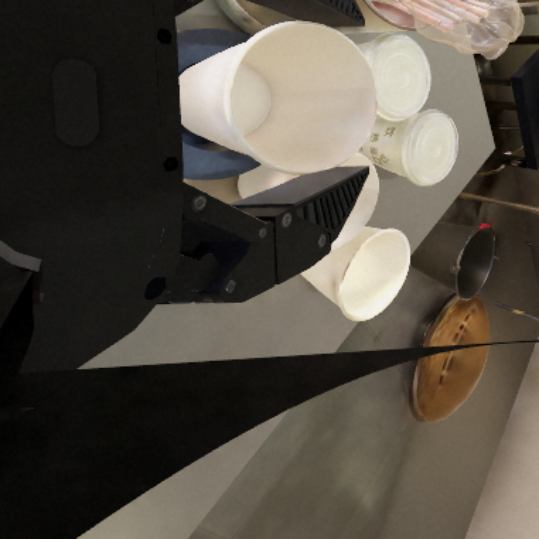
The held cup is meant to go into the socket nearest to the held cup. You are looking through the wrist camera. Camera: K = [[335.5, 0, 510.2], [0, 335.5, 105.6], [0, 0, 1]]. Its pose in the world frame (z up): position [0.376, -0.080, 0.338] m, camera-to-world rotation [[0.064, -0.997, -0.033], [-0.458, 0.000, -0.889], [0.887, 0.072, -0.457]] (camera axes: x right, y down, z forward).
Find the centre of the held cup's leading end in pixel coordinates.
(223, 99)
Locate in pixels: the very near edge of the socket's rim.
(162, 96)
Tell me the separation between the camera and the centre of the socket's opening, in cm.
30.2 cm
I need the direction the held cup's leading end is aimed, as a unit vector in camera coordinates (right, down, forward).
[-0.89, 0.00, 0.46]
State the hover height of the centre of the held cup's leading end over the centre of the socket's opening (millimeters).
8.2 mm
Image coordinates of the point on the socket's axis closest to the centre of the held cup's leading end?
(231, 105)
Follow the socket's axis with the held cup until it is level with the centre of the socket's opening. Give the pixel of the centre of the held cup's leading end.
(217, 98)
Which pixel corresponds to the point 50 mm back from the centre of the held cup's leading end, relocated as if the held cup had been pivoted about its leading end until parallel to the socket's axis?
(265, 104)
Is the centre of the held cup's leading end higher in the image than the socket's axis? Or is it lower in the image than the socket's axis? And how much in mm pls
Higher, 3.5 mm
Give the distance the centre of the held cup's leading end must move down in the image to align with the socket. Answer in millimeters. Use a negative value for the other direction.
3.5
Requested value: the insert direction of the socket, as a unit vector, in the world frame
[0.00, 0.00, -1.00]
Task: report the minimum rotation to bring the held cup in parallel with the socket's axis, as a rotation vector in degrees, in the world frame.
[0, -4, 0]
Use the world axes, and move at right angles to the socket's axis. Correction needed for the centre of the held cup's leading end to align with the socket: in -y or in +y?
-y
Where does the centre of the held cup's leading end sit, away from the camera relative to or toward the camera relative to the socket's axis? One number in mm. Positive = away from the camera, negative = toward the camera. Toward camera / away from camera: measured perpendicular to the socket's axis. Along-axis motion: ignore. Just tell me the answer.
-5.0
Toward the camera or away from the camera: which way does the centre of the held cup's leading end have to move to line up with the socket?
Away
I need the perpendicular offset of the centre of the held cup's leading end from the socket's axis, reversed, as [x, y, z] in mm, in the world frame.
[-4.2, -4.4, 0.0]
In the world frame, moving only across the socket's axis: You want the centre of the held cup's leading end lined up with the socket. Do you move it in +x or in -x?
-x
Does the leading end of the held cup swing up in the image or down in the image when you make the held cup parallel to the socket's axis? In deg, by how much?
Up, 3.9°
